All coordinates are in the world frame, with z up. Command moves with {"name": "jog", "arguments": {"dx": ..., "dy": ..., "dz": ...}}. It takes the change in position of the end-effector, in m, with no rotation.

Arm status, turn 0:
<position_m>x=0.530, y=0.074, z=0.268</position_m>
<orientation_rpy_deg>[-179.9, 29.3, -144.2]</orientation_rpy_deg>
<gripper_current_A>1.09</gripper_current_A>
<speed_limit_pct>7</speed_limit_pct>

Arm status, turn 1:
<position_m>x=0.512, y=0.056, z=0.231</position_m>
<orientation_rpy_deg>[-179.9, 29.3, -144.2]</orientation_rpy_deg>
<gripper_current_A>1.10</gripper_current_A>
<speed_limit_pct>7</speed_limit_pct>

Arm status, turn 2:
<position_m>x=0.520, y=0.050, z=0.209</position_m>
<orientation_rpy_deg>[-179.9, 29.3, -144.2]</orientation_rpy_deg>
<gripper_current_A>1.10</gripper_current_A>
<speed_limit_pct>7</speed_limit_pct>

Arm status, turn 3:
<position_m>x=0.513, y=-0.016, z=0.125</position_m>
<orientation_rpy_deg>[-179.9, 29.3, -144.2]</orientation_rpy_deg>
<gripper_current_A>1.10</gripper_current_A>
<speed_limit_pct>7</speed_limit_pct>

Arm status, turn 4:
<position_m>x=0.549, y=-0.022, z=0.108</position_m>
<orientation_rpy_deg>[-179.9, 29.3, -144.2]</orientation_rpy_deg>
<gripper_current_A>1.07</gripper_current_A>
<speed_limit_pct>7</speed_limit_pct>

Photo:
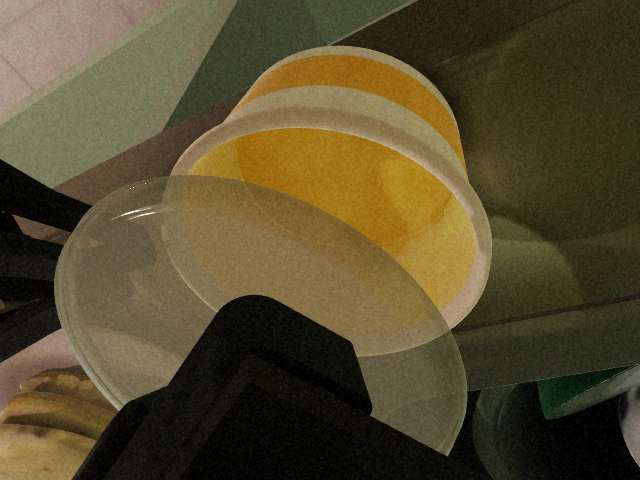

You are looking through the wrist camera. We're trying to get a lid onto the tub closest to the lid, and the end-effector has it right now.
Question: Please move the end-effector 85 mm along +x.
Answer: {"name": "jog", "arguments": {"dx": 0.085, "dy": 0.000, "dz": 0.000}}

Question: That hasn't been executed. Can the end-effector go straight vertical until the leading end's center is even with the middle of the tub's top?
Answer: {"name": "jog", "arguments": {"dx": 0.000, "dy": 0.000, "dz": -0.041}}

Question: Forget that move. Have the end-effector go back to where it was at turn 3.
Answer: {"name": "jog", "arguments": {"dx": -0.036, "dy": 0.006, "dz": 0.017}}
